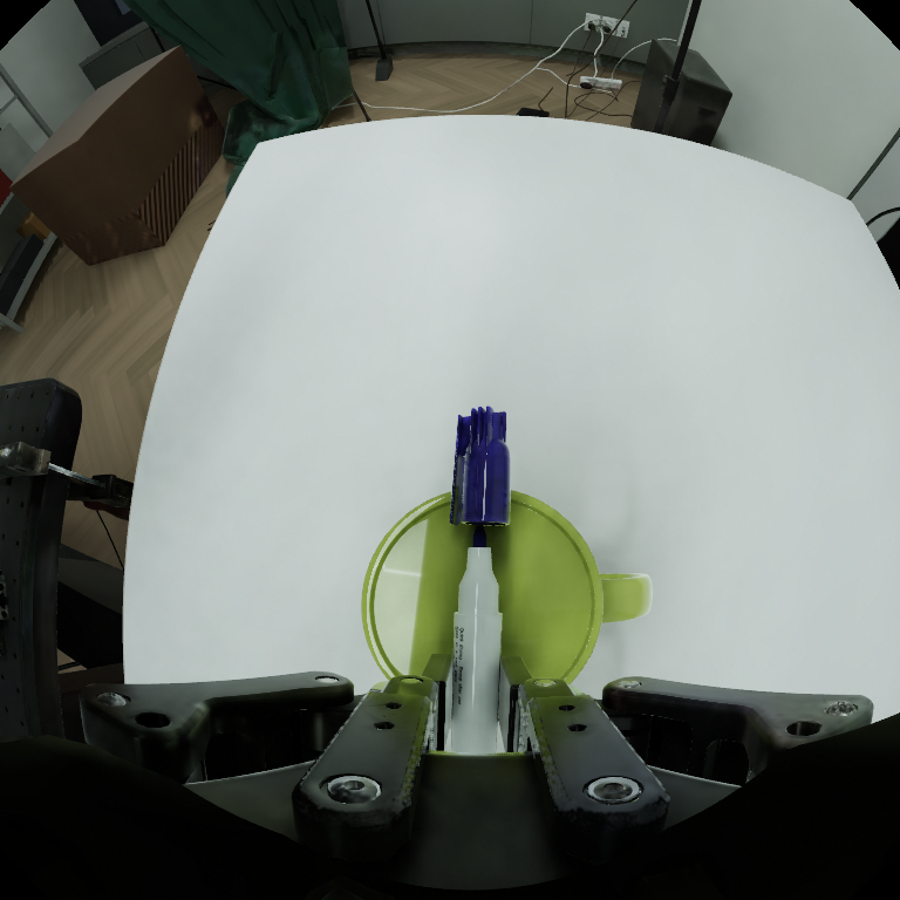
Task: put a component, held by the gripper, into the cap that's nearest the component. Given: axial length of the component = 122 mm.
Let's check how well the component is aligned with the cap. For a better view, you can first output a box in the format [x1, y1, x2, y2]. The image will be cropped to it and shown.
[430, 500, 550, 620]
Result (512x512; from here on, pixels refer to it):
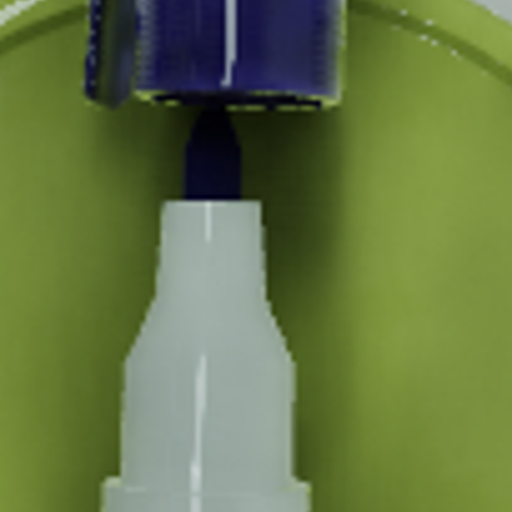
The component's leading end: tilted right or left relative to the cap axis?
Left
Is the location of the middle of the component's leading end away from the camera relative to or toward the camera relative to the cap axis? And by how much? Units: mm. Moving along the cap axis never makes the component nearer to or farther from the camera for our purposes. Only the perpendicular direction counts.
Can't tell exactly from this view: somewhere between 13 mm toward and 5 mm away. A closer look or another angle would help.
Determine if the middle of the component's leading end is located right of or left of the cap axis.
Left
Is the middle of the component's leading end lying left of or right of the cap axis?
Left
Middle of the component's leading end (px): (213, 103)
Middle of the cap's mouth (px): (237, 99)
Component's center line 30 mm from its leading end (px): (205, 503)
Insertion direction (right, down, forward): [0.05, -0.96, 0.26]
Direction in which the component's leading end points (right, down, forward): [0.03, -0.96, 0.28]
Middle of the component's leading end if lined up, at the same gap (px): (237, 104)
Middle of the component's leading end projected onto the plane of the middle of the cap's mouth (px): (213, 98)
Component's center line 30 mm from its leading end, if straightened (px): (193, 502)
